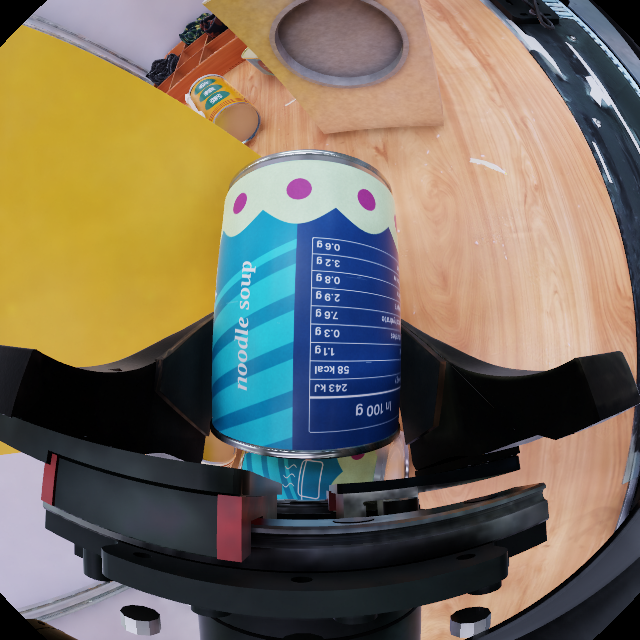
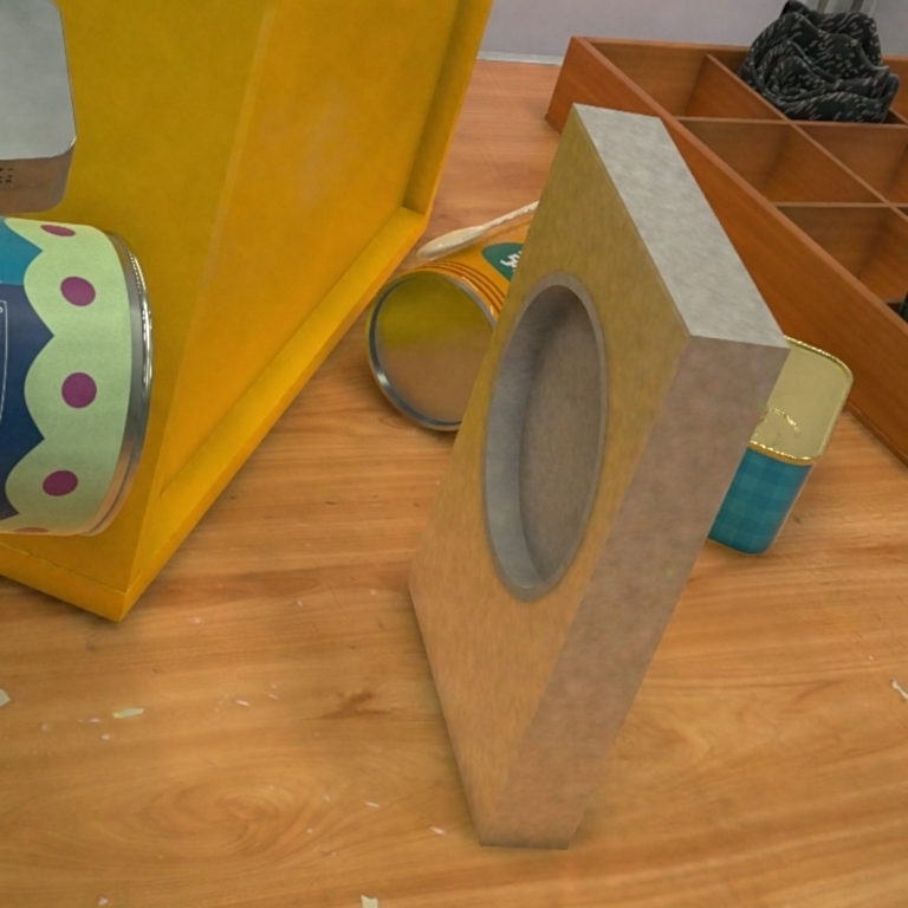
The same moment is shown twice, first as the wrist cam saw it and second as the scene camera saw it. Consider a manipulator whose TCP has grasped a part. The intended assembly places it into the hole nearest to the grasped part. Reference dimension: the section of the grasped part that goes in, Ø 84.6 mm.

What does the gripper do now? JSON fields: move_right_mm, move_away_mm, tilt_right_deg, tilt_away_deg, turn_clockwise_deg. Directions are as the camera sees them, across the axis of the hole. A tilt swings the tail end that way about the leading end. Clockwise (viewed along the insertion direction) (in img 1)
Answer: {"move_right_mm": 0.0, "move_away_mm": 0.7, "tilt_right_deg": -6, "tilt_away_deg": 8, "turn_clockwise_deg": 0}
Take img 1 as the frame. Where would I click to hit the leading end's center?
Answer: (310, 199)
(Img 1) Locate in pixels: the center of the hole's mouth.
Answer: (338, 45)
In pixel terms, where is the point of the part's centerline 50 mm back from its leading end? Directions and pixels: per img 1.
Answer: (307, 294)
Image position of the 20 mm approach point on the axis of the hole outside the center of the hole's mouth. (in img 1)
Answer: (335, 61)
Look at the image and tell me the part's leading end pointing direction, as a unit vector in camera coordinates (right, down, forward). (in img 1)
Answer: [0.02, -0.99, 0.11]
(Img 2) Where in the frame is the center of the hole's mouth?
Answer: (539, 435)
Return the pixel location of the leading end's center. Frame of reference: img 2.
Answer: (99, 382)
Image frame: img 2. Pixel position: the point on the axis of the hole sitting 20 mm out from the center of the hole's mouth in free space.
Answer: (476, 428)
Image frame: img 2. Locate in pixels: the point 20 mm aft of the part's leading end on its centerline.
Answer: (28, 377)
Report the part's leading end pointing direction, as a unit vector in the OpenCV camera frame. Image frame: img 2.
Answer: [0.87, 0.06, 0.48]
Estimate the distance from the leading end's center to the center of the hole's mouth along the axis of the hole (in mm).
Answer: 131.0 mm
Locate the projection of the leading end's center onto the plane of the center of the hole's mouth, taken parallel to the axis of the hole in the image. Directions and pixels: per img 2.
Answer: (540, 434)
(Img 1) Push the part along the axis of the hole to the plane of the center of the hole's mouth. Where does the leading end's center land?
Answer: (338, 44)
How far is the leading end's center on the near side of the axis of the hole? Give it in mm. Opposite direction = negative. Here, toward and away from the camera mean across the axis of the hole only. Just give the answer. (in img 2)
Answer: 0.6
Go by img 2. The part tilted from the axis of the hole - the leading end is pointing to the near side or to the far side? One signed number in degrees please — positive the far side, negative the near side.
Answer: 10
